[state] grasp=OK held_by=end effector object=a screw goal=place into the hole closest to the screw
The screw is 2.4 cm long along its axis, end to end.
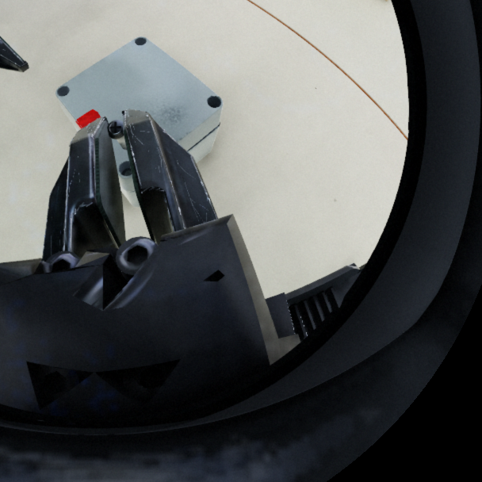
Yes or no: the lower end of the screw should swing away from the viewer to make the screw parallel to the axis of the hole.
no
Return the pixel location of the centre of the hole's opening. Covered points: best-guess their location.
[126, 168]
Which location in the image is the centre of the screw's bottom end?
[126, 146]
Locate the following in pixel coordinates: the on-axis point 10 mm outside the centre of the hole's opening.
[124, 160]
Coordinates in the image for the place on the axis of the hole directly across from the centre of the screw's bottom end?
[119, 145]
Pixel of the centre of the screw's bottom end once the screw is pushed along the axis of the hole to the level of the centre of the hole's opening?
[132, 168]
